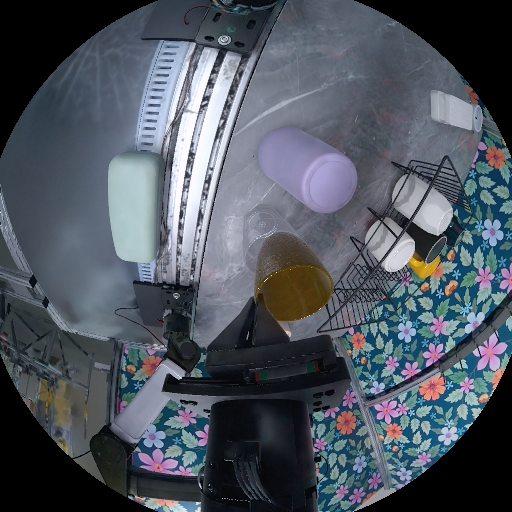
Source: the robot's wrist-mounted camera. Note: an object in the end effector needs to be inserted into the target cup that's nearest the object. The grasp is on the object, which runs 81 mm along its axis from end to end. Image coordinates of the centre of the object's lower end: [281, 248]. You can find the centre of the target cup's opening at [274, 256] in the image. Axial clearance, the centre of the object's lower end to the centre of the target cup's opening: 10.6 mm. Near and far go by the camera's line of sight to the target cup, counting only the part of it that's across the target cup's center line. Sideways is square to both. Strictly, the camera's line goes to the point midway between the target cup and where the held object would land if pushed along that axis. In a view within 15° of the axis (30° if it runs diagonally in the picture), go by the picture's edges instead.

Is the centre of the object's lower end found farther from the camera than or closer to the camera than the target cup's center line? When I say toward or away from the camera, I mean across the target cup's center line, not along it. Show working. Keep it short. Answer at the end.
Leading end at [281, 248], target cup at [274, 256]
Gap along the axis ≈ 10.6 mm
Pushed straight in, it lands at [278, 243]
Its miss has a component of 10.5 px closer to the camera
Scale that way ≈ 0.56 px/mm
Offset = 10.5 / 0.56 = 18.7 mm
=> Closer
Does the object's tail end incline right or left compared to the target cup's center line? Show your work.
Leading end at [281, 248]
50 mm back along its center line: [289, 275]
If it were straight, that would be at [294, 279]
The difference has a component of 3.4 px left
At about 0.97 px/mm, that's 3.4 / 0.97 = 3.5 mm
Its tail end leans asin(3.5 / 50) = 4° that way, so its leading end points right
=> Left
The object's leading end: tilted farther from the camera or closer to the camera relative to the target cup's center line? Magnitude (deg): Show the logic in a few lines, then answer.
If it were straight, the object would be seen about 43° from end-on
It's seen about 34° from end-on
Its tail end leans 43 - 34 = 9° closer to the camera, so its leading end points farther from the camera
=> 9° farther
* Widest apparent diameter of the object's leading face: 39 px
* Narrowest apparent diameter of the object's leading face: 33 px
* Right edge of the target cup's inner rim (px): [302, 245]
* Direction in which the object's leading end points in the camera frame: [-0.05, -0.56, 0.82]
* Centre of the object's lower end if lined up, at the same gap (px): [277, 261]
